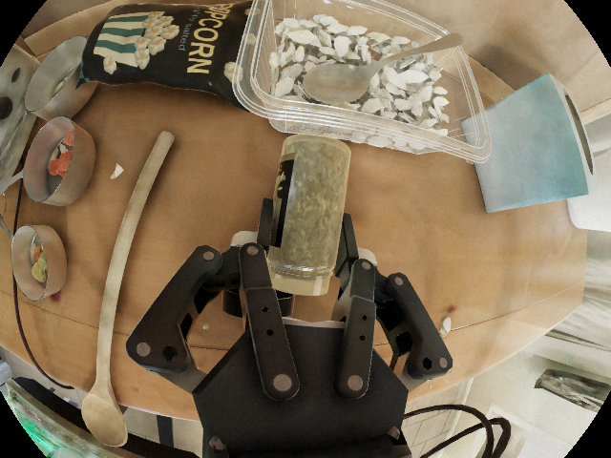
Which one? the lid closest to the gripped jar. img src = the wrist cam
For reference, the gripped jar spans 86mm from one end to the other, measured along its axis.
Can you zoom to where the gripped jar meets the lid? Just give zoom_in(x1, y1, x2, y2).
zoom_in(190, 90, 430, 330)
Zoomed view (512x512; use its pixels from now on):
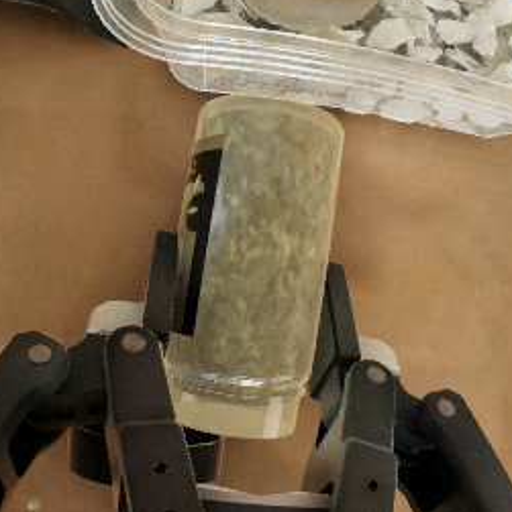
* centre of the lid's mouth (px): (147, 427)
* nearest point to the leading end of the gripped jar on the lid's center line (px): (149, 407)
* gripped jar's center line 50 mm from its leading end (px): (253, 241)
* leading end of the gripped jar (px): (227, 418)
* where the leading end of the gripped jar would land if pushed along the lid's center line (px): (224, 438)
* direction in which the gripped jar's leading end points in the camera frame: [-0.15, 0.99, -0.02]
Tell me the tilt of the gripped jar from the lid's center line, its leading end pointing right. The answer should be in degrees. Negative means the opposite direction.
-1
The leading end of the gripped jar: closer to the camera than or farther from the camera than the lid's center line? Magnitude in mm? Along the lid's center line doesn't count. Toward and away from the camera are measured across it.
Unclear from this view: probably between 14.0 mm closer and 2.0 mm closer. A closer look or another angle would help.
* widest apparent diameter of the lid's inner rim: 147 px
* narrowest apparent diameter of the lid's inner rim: 28 px
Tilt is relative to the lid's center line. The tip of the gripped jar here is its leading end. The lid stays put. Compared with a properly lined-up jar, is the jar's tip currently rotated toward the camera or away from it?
The tip is rotated 4° away from the camera.
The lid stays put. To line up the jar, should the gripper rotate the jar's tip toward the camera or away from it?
Rotate the tip 4° toward the camera.
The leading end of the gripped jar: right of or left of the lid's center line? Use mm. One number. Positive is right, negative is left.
+22.1
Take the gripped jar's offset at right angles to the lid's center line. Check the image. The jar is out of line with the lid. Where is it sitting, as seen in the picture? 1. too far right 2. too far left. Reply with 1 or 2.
1
